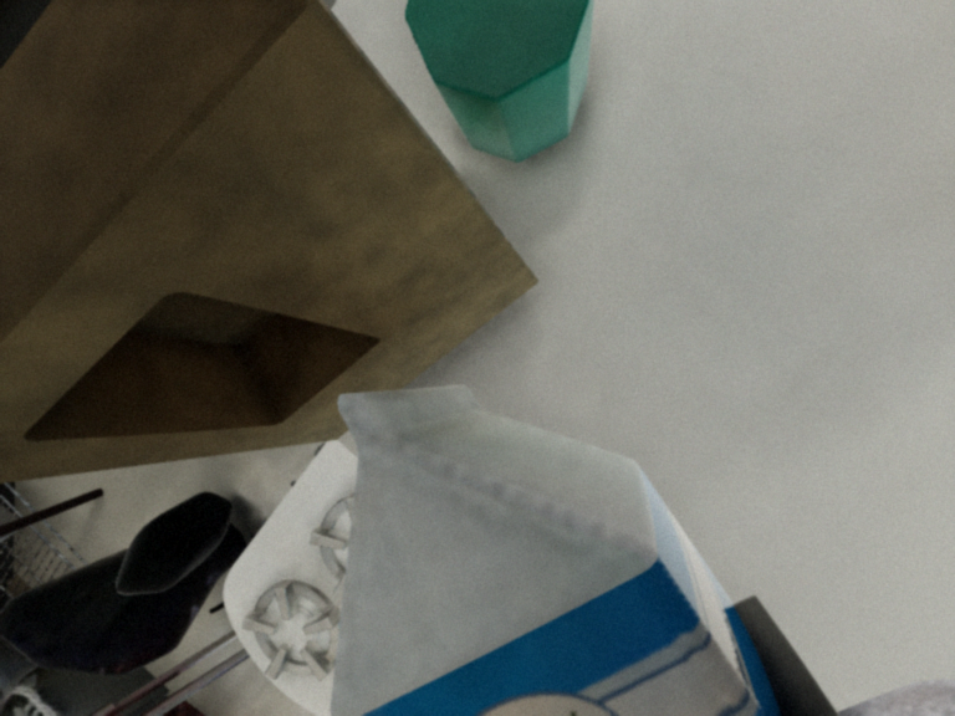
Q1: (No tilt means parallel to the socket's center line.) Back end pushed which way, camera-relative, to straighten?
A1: Toward the camera.
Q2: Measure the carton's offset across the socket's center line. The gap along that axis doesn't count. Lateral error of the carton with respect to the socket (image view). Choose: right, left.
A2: Right
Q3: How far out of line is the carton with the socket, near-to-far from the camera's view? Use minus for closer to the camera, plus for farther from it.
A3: -7 mm
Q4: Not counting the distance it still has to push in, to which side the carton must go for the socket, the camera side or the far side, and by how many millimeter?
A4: To the far side, 7 mm.
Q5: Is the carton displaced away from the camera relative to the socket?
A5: No
